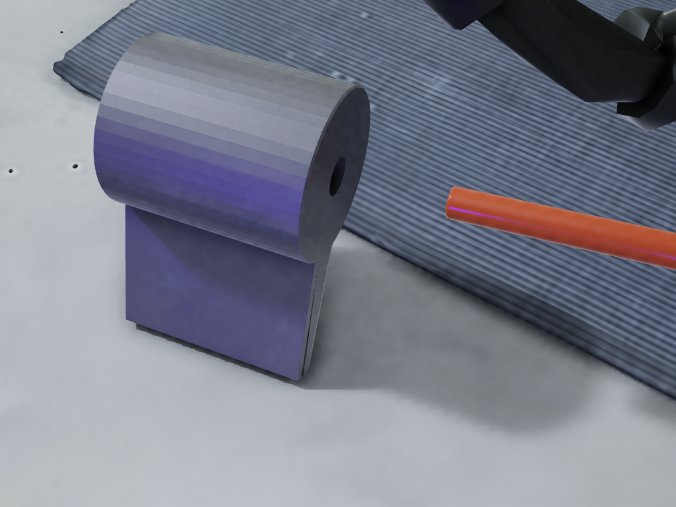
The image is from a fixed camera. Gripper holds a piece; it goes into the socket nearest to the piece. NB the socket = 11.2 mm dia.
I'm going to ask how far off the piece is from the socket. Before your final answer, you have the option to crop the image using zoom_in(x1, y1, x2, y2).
zoom_in(240, 40, 550, 350)
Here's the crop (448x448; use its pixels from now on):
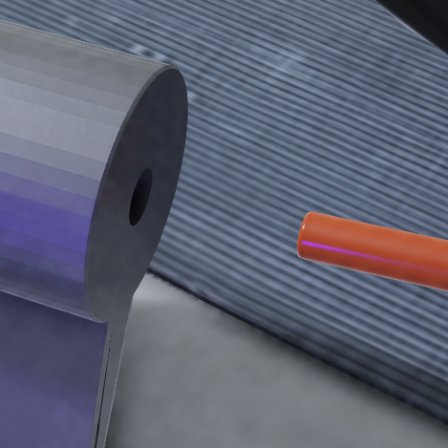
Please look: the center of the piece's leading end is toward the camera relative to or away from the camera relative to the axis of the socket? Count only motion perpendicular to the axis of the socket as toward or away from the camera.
toward
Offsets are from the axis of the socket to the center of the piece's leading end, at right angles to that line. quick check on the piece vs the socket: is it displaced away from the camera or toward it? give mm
toward the camera, 1.8 mm
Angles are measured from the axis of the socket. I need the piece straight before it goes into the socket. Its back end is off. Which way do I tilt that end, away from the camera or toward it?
Away from the camera.
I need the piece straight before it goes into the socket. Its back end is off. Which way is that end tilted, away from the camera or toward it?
Toward the camera.
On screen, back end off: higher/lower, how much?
Higher, 4°
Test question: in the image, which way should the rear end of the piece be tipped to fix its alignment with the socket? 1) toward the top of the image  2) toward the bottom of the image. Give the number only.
2
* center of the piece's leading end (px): (305, 234)
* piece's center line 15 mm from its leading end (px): (387, 252)
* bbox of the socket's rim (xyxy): [129, 167, 152, 226]
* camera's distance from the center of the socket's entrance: 24.3 cm
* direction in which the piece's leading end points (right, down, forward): [-0.91, -0.23, 0.36]
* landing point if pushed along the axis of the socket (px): (141, 186)
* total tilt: 8°
